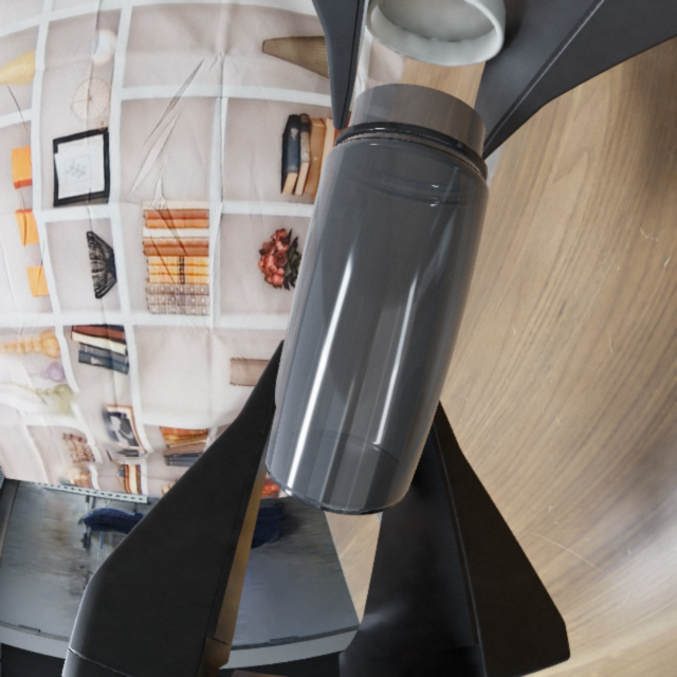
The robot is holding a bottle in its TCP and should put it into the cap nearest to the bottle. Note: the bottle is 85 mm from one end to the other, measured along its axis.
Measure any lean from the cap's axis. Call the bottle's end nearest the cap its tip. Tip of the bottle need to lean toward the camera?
Yes

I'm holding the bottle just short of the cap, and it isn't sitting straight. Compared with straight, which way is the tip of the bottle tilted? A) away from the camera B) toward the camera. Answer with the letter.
A

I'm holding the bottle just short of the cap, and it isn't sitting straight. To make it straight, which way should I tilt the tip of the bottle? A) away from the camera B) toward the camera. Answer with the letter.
B

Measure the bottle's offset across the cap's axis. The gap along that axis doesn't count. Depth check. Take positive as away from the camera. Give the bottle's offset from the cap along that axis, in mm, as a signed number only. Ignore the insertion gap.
-1.7
